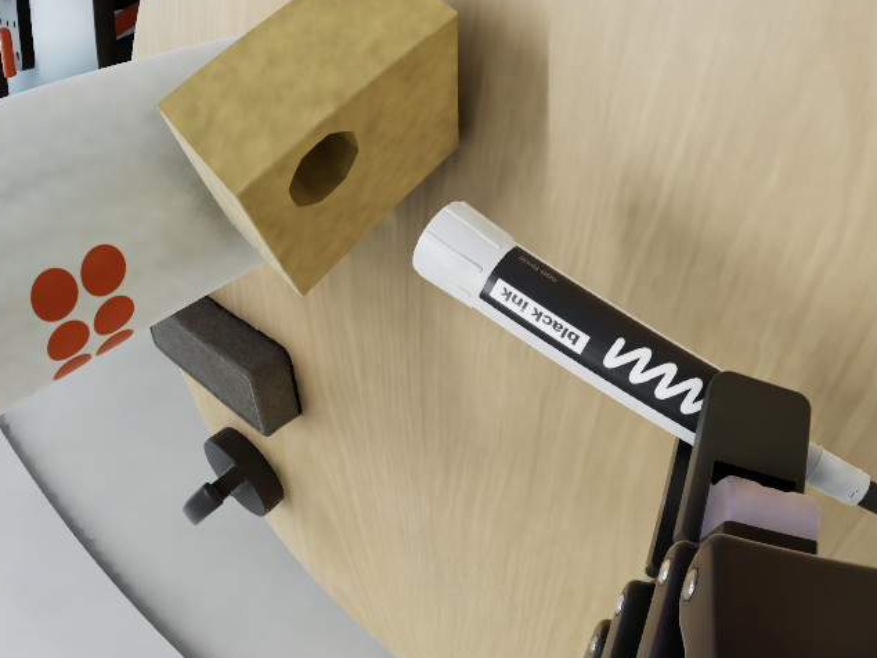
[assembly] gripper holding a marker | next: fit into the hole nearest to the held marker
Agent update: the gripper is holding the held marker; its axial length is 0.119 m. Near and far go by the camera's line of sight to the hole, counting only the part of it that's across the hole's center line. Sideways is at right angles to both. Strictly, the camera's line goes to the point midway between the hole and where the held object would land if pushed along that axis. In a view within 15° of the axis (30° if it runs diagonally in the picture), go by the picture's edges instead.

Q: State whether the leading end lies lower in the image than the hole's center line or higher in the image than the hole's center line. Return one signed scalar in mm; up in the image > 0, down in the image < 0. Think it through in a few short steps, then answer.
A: Leading end at (438, 236), hole at (324, 169)
Gap along the axis ≈ 35.7 mm
Pushed straight in, it lands at (336, 147)
Its miss has a component of 24.4 px up in the image
Scale that way ≈ 3.97 px/mm
Offset = 24.4 / 3.97 = 6.1 mm
Answer: 6.1
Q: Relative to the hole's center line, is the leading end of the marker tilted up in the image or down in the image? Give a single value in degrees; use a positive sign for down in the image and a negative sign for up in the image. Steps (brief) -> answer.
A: Leading end at (438, 236)
50 mm back along its center line: (622, 357)
If it were straight, that would be at (612, 372)
The difference has a component of 18.1 px up in the image
At about 4.57 px/mm, that's 18.1 / 4.57 = 4.0 mm
Its tail end leans asin(4.0 / 50) = 5° that way, so its leading end points down in the image
Answer: 5
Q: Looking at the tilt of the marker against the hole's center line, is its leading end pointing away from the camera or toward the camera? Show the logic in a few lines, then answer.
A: If it were straight, the marker would be seen about 71° from end-on
It's seen about 69° from end-on
Its tail end leans 71 - 69 = 2° toward the camera, so its leading end points away from the camera
Answer: away
